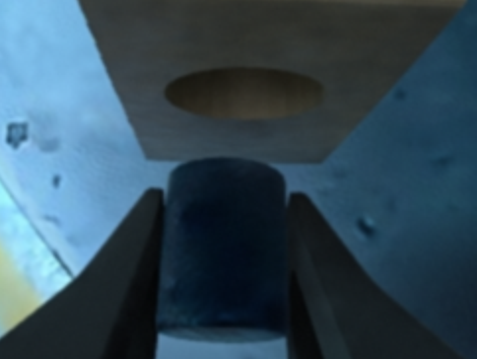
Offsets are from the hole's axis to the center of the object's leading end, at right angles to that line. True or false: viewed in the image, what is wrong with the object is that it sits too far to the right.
False

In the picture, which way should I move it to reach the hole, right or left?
right

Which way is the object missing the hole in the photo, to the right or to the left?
It's missing it to the left.

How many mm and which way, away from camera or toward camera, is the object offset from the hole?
19.6 mm away from the camera.

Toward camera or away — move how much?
19.6 mm toward the camera.

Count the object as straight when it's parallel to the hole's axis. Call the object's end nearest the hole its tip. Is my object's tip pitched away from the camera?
Yes.

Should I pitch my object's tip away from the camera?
No.
